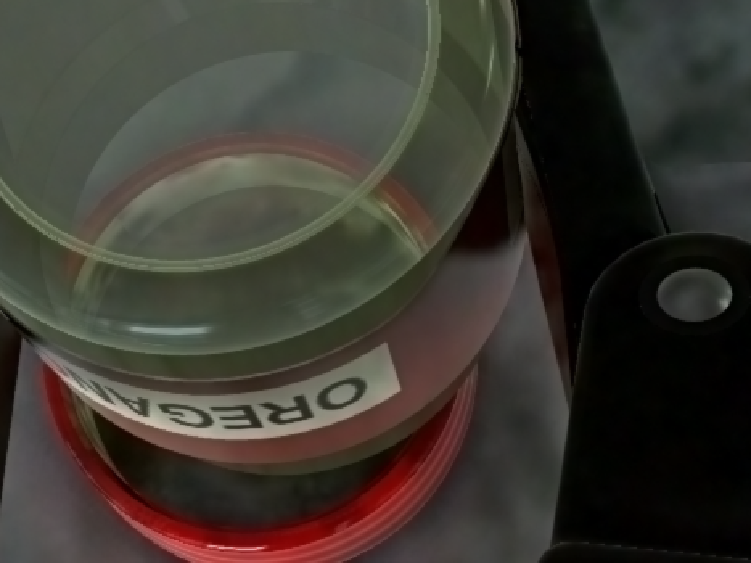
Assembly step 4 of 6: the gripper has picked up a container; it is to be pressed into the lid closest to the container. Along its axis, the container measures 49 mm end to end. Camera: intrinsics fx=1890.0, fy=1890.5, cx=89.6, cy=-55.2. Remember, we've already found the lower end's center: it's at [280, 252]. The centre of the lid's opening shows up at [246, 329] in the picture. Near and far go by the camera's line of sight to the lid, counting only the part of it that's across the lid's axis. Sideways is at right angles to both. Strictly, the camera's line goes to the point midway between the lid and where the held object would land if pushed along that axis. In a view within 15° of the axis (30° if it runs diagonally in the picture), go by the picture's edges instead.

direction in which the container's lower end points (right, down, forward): [0.22, 0.46, 0.86]
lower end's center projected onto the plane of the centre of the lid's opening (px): [314, 320]
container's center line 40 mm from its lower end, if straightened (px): [192, 75]
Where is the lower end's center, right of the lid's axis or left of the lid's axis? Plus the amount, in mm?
right, 6.5 mm
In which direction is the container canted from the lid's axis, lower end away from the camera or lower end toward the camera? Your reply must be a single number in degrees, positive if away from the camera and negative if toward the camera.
+1
